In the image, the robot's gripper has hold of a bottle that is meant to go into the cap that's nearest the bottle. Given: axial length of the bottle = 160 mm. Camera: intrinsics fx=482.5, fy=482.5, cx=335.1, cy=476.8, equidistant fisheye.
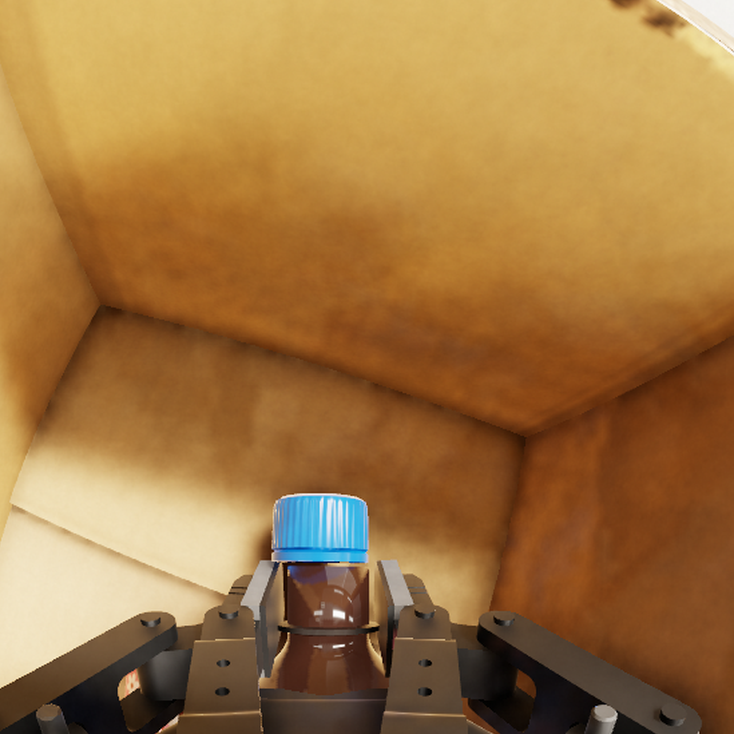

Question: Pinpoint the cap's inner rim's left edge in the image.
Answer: [278, 561]
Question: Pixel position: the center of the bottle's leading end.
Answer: [328, 566]
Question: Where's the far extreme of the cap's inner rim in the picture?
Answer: [320, 563]
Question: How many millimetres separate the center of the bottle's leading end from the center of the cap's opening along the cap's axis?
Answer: 1.3 mm
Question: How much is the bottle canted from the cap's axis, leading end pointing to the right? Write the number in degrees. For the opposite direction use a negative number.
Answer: 0
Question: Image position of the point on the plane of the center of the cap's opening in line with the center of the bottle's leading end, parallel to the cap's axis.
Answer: [328, 562]
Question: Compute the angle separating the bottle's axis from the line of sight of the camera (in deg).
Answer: 89 degrees
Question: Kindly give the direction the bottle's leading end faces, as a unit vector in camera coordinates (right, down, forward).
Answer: [0.00, -0.98, 0.20]
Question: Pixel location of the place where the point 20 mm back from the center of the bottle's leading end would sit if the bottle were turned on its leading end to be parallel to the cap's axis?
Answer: [327, 630]
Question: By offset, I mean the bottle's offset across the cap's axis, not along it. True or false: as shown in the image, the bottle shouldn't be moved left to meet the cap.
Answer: False
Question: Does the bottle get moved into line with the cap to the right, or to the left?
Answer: left
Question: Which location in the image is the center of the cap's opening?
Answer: [319, 562]
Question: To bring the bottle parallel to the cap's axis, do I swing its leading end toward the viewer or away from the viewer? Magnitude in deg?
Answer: 0 degrees
